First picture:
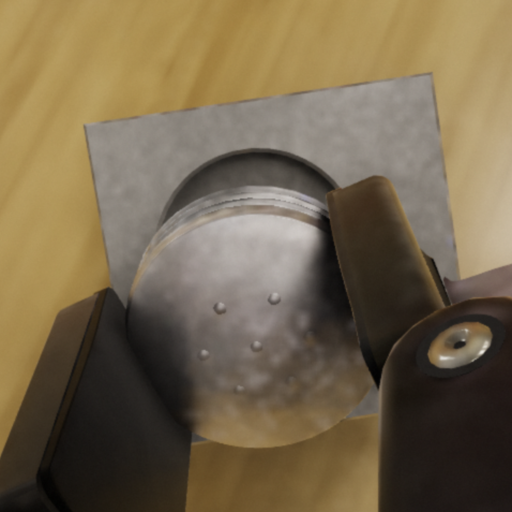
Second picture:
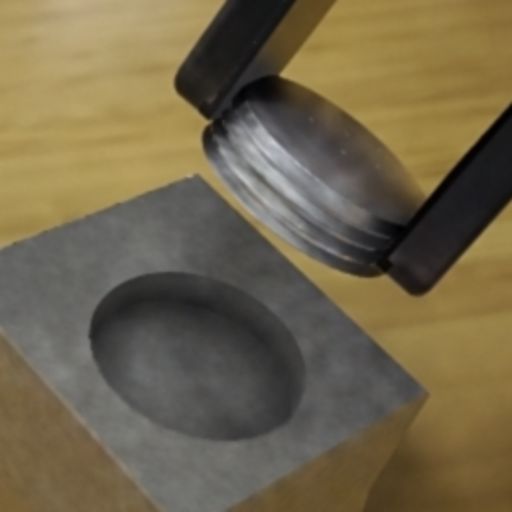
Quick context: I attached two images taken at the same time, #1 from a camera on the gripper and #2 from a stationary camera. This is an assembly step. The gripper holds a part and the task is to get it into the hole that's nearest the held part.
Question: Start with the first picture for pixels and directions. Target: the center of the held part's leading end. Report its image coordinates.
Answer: x=258, y=306

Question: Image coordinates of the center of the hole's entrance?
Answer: x=259, y=255

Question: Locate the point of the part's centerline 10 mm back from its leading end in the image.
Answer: x=257, y=343

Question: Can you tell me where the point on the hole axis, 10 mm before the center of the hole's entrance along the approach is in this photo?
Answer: x=259, y=256

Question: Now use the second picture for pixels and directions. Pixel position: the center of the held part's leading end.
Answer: x=297, y=197

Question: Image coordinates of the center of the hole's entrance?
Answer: x=199, y=352

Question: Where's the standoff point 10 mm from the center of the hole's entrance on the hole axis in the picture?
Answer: x=219, y=304

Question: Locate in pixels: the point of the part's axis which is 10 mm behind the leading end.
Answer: x=344, y=138

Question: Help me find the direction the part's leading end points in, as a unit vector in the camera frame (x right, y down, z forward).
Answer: [-0.52, 0.68, 0.52]

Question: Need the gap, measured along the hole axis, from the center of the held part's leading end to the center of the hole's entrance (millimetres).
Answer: 29.0

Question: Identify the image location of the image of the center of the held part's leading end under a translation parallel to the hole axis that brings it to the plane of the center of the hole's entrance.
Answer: x=230, y=344

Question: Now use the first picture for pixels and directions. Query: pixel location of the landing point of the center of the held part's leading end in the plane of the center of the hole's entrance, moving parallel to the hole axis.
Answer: x=257, y=291

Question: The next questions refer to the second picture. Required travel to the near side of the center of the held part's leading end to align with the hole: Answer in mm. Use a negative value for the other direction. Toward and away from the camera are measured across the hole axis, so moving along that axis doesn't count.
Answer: 4.2

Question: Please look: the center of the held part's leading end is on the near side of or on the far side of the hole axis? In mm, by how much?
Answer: 4.2 mm to the far side

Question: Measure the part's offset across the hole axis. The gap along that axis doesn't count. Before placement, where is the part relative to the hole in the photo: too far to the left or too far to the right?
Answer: It's too far to the right.

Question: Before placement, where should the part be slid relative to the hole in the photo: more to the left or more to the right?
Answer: It should be slid more to the left.

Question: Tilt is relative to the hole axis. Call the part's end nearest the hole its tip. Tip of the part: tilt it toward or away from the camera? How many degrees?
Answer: Away, 15.5°

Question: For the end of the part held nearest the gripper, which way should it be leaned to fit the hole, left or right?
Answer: left

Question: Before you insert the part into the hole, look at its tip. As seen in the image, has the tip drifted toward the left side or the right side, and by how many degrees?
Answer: The left side, 13.3 degrees

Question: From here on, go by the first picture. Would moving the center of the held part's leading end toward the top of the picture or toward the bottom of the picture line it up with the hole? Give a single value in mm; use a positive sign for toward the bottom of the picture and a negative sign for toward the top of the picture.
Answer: -5.6

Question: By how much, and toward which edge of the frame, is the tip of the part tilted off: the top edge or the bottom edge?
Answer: 20.3° toward the top edge
